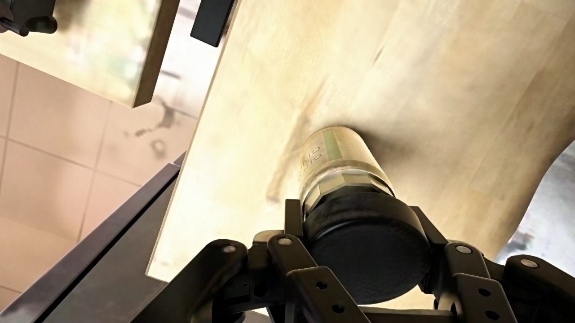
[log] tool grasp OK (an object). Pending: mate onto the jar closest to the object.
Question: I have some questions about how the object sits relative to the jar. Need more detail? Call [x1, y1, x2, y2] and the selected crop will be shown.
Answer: [270, 143, 450, 323]
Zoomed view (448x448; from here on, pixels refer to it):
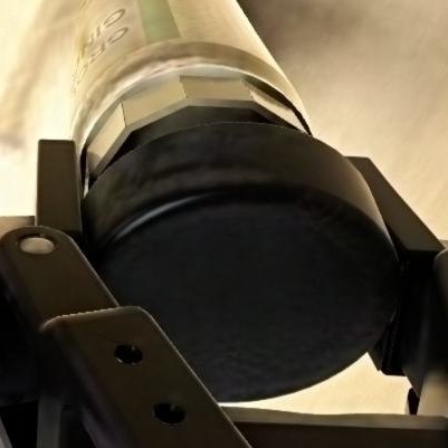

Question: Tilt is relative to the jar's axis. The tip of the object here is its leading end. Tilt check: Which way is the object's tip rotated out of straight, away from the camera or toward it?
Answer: The tip is rotated 14.0° toward the camera.
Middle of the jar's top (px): [207, 212]
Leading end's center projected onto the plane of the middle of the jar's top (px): [213, 211]
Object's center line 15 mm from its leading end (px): [236, 307]
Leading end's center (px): [221, 235]
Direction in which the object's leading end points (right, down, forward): [0.02, -0.54, 0.84]

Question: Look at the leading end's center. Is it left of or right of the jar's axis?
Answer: Right
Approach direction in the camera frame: [0.02, -0.30, 0.95]
